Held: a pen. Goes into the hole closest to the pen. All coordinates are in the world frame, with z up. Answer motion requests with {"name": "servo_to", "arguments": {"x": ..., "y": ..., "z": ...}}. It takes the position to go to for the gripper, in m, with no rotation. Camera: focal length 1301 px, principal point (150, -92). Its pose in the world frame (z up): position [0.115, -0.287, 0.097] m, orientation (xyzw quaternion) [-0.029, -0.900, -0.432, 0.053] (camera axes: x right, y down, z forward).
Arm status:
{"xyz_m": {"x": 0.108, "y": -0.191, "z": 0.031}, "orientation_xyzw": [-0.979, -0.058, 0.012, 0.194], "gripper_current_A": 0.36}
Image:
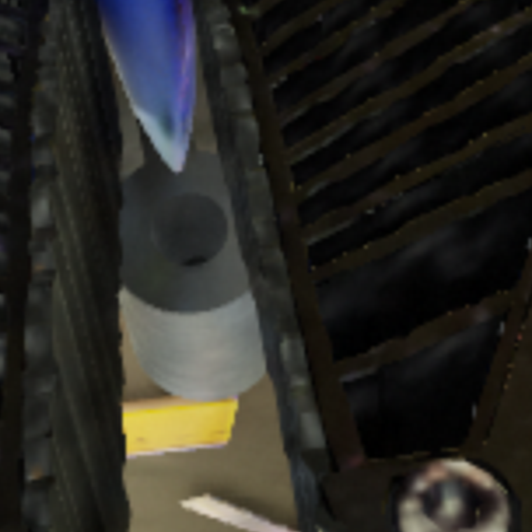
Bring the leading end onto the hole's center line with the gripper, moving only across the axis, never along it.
{"name": "servo_to", "arguments": {"x": 0.108, "y": -0.191, "z": 0.037}}
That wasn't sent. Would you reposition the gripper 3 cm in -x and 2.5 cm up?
{"name": "servo_to", "arguments": {"x": 0.078, "y": -0.191, "z": 0.056}}
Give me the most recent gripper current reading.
0.36 A
